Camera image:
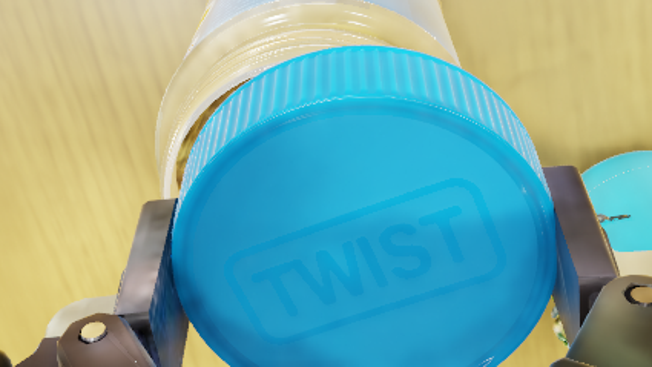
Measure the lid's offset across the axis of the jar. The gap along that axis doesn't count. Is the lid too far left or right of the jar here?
right
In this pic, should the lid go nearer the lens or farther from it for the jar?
Farther
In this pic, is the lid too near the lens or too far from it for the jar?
Too near
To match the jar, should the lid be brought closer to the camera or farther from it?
Farther
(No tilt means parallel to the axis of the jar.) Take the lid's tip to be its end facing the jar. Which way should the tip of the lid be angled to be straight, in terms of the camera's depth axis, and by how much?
Away from the camera, 5°
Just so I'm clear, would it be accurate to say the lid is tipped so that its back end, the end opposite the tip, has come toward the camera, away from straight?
No
